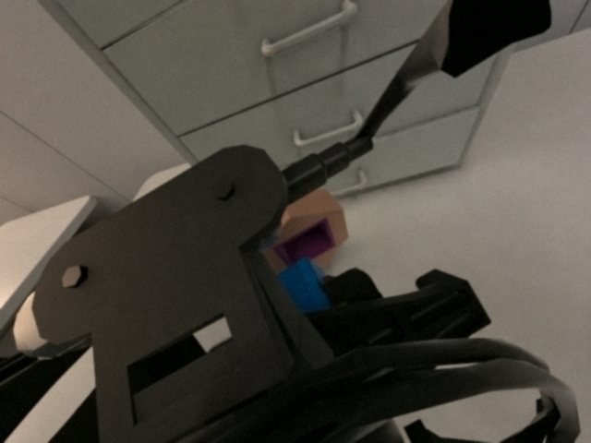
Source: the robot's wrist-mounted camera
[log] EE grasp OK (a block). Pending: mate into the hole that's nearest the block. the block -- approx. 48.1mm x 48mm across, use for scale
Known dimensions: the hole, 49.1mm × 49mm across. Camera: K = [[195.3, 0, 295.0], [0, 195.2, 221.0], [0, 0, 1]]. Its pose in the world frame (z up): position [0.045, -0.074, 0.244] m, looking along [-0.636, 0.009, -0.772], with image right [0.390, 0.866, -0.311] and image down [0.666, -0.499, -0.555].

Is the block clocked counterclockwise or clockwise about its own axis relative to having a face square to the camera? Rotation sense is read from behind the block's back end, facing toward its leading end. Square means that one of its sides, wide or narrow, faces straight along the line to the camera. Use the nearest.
counterclockwise
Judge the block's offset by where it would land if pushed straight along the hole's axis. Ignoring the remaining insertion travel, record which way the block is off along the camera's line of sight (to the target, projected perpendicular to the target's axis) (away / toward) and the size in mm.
Away, 3.3 mm
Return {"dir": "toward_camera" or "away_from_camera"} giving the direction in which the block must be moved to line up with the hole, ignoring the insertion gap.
{"dir": "toward_camera"}
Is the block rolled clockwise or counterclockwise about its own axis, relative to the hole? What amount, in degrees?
8.0° counterclockwise
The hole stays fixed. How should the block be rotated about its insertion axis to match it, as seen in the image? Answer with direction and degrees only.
clockwise 8.0 degrees
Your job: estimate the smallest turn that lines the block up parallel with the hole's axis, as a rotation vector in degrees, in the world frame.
[0, -5, 1]
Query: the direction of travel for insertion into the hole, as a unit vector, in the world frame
[-1.00, 0.00, 0.00]
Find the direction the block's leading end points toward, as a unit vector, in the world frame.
[-1.00, 0.02, 0.08]
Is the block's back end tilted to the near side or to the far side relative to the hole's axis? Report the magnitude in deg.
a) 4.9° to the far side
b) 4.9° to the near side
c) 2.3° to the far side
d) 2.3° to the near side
a
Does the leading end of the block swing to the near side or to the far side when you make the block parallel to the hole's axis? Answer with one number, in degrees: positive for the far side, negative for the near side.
4.9
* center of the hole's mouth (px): [307, 247]
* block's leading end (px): [293, 276]
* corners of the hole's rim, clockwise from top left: [277, 248], [323, 221], [332, 245], [294, 268]
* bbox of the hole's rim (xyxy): [277, 221, 332, 268]
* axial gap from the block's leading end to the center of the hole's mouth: 19.3 mm
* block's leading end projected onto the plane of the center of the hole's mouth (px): [286, 260]
